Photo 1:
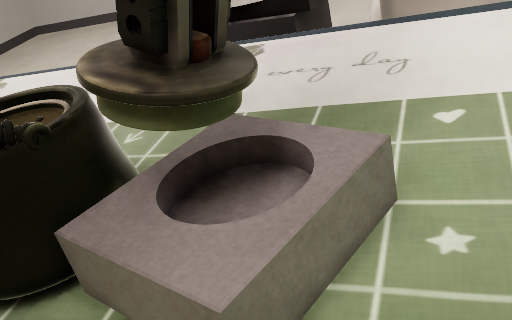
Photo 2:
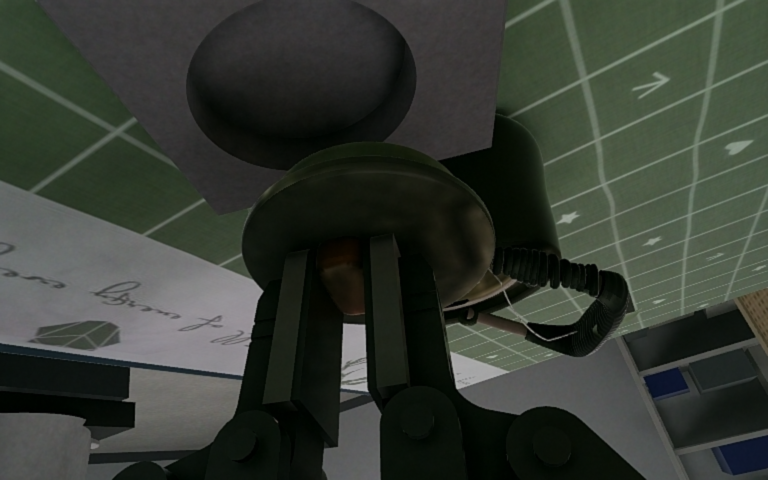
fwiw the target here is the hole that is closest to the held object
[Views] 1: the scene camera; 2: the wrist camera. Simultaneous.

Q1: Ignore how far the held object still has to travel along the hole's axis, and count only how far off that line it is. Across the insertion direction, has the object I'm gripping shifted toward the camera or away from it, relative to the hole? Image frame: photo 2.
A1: It has shifted away from the camera.

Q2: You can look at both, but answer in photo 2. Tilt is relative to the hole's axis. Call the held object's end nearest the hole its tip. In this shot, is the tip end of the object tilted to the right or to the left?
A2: It's tilted to the right.

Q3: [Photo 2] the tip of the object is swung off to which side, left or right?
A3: right

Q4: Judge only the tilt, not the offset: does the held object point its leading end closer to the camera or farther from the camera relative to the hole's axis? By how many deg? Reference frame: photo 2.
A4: Farther, 11.7°
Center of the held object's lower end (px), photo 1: (171, 99)
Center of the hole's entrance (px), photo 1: (234, 174)
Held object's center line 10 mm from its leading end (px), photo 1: (169, 71)
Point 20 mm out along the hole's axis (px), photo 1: (220, 127)
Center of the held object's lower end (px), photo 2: (368, 217)
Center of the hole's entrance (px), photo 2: (307, 99)
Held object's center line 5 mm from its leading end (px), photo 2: (369, 232)
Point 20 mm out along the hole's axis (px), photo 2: (318, 157)
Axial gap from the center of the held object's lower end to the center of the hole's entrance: 33.9 mm
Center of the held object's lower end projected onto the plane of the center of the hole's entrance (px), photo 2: (346, 120)
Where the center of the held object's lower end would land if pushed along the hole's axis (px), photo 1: (198, 180)

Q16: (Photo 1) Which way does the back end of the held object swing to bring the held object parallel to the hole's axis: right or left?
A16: Left

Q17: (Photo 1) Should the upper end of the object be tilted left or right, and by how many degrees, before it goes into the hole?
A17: Left, 14.0 degrees

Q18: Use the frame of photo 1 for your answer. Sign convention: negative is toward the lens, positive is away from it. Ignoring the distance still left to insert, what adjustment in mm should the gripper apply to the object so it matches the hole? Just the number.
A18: -3.4

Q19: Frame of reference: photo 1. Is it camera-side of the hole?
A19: No.

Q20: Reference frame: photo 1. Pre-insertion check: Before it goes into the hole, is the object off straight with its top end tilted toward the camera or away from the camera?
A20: Its top end is tilted 4.6° toward the camera.
